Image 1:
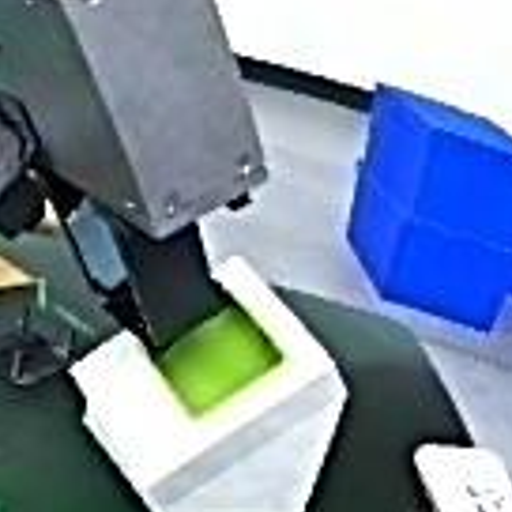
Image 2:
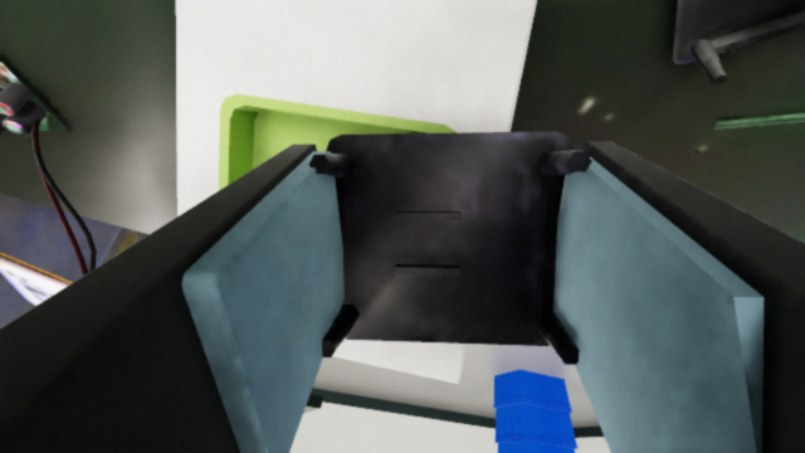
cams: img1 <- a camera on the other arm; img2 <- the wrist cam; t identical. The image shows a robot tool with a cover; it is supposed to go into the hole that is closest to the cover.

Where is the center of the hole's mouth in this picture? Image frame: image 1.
[210, 350]
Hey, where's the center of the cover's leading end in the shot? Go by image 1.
[163, 299]
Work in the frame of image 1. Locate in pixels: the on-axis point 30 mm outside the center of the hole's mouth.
[180, 304]
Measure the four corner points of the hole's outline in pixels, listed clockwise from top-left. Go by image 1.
[139, 344], [224, 286], [286, 359], [193, 420]
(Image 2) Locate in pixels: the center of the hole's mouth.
[326, 217]
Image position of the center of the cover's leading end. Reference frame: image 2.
[444, 239]
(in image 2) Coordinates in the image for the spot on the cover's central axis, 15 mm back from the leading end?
[445, 256]
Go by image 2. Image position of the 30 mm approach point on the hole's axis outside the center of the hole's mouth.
[259, 257]
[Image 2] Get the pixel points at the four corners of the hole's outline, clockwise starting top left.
[230, 103], [449, 135], [417, 325], [225, 286]
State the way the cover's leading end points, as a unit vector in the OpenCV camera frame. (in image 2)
[0.10, -0.14, 0.99]
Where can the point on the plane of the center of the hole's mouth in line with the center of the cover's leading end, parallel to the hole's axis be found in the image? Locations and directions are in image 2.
[446, 226]
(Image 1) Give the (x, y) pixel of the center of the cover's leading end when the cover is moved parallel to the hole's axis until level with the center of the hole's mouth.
[173, 315]
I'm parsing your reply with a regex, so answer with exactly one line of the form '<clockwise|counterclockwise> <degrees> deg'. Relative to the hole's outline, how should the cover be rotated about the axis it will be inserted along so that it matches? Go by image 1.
clockwise 9.4 deg
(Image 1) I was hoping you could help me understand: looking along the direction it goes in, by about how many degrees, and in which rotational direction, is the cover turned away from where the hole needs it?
9.4° counterclockwise
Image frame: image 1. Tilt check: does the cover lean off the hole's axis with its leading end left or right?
Right
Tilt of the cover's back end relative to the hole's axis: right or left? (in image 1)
Left
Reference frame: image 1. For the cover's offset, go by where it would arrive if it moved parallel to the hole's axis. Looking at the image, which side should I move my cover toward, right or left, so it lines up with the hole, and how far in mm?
Right, 4.5 mm
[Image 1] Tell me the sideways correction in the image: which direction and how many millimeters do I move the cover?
Right, 4.5 mm
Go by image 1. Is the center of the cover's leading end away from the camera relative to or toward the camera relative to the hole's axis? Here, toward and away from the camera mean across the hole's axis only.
Away
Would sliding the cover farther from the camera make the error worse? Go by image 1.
Yes
